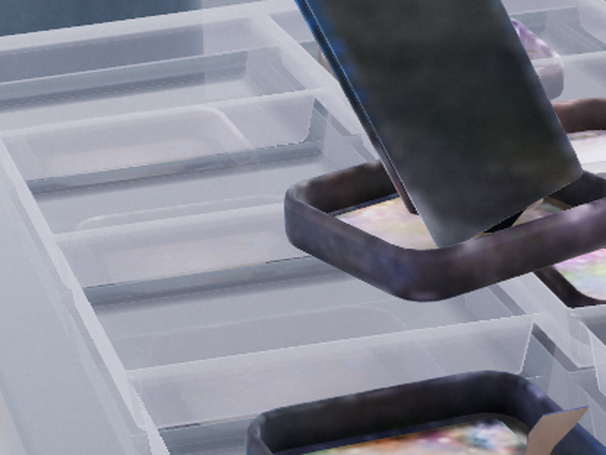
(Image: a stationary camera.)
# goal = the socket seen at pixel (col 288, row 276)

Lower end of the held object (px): [451, 241]
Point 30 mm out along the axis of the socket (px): [284, 103]
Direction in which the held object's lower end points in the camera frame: [0.07, 0.94, 0.33]
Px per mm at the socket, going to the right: 6.2
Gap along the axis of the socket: 2.4 mm
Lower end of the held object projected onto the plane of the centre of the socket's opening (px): [451, 255]
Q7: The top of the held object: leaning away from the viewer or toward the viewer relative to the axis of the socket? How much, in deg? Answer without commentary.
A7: Away, 1 degree
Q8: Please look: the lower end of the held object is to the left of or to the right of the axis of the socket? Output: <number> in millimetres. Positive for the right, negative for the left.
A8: +26.5
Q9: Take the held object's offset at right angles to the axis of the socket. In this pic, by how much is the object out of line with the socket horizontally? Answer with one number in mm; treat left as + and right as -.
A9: -26.5 mm
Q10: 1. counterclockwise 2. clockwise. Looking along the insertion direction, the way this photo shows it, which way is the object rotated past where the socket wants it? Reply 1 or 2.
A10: 1
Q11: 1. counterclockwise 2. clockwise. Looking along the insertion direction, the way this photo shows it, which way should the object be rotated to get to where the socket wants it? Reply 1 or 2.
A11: 2
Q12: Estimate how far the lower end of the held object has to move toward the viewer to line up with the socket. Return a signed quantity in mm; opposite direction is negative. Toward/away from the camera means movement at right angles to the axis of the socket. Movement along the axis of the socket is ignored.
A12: +8.8
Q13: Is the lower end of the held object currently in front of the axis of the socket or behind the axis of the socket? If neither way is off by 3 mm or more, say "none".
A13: Behind
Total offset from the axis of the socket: 27.9 mm
